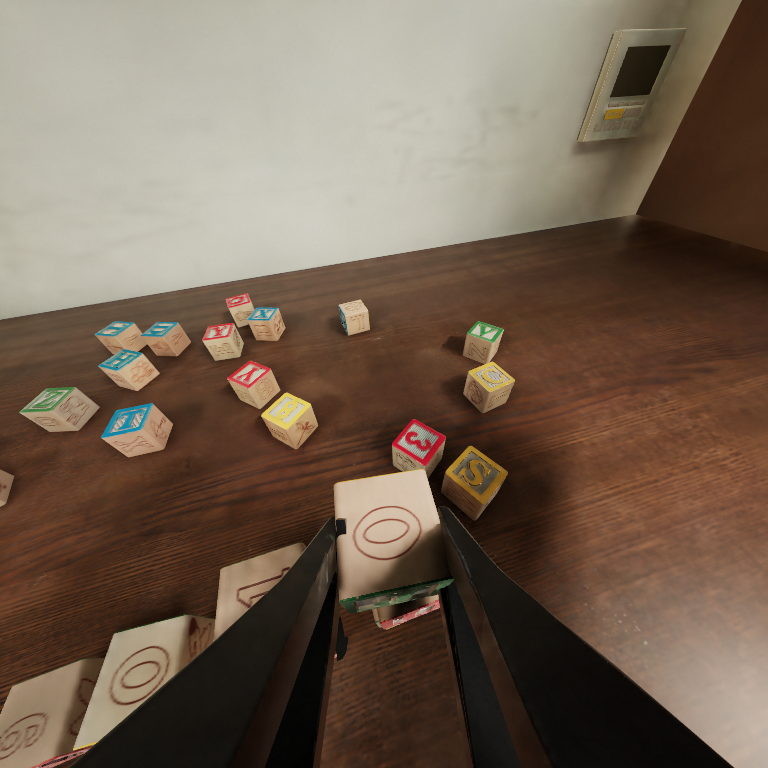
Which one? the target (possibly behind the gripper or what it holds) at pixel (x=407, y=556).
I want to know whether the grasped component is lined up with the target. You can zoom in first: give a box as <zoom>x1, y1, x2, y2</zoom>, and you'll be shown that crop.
<zoom>250, 470, 520, 740</zoom>
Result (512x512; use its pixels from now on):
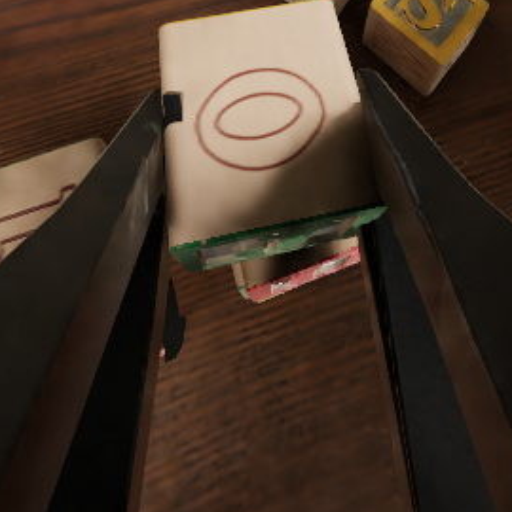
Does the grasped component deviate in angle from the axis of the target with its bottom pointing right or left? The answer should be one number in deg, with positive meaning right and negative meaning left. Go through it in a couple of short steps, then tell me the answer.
Bottom at [260, 154]
20 mm back along its center line: [262, 123]
If it were straight, that would be at [255, 122]
The difference has a component of 6.5 px right
At about 6.18 px/mm, that's 6.5 / 6.18 = 1.1 mm
Its top leans asin(1.1 / 20) = 3° that way, so its bottom points left
Answer: -3
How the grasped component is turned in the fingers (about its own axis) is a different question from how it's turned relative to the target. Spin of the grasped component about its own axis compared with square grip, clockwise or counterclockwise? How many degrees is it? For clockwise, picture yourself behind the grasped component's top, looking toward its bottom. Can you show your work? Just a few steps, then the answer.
Across its bottom, its midline runs from [181, 170] to [336, 140]
Square in the fingers, that would run from [181, 157] to [338, 152]
So it's rolled about 8° counterclockwise
Answer: Counterclockwise, 8°
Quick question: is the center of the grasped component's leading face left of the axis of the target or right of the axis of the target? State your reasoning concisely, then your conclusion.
Bottom at [260, 154], target at [299, 164]
Gap along the axis ≈ 3.1 mm
Pushed straight on, it lands at [260, 159]
Its miss has a component of 38.1 px left
Scale that way ≈ 5.2 px/mm
Offset = 38.1 / 5.2 = 7.3 mm
Answer: Left
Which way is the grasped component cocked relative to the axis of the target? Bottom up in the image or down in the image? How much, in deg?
0°
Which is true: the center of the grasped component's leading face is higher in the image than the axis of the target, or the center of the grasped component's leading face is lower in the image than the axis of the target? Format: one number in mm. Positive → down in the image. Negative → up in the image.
-1.0
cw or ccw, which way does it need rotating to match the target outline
ccw
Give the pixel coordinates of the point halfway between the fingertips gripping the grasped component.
[263, 115]
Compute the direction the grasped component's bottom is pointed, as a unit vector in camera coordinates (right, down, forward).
[-0.01, 0.69, 0.72]
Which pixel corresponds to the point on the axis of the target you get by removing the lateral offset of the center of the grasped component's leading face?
[299, 160]
